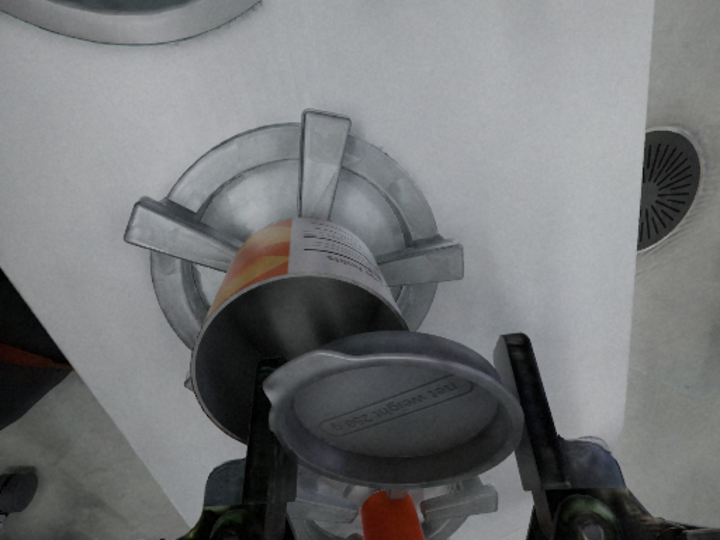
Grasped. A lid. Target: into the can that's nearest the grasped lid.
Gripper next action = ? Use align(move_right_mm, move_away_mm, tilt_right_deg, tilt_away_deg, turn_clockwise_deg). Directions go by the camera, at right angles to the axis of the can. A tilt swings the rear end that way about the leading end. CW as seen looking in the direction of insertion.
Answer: align(-22.6, -8.6, 12, -14, 0)
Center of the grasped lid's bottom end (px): (392, 403)
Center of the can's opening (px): (307, 372)
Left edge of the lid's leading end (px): (288, 404)
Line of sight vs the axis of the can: 38 deg
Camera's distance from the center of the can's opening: 11.5 cm
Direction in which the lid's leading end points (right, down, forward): [0.05, -0.62, 0.78]
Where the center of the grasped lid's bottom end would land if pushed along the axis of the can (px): (385, 380)
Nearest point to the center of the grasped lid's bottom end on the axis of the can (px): (308, 396)
